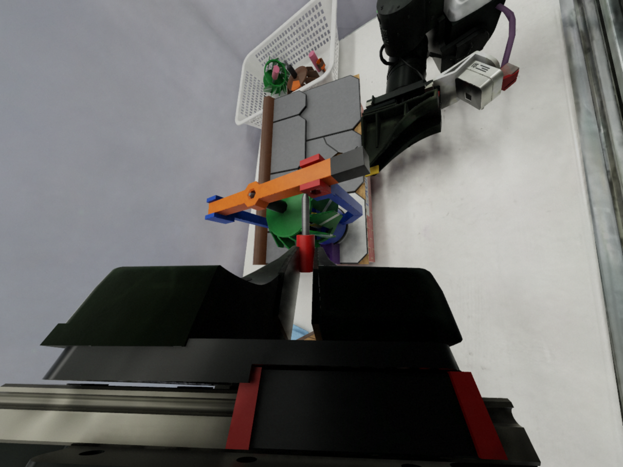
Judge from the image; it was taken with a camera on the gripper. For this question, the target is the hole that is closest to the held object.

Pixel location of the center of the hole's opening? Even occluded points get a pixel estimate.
[315, 192]
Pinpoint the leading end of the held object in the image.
[305, 193]
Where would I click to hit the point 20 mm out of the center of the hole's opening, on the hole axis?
[316, 216]
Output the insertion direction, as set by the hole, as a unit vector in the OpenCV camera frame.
[-0.02, -0.98, 0.20]
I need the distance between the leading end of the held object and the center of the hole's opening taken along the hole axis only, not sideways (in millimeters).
1.5 mm
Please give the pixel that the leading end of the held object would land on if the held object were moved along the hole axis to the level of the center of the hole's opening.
[305, 191]
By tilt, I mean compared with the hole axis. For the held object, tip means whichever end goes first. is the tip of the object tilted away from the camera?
no
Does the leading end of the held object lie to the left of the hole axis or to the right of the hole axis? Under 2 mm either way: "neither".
Left
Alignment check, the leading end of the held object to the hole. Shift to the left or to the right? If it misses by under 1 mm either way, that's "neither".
Right
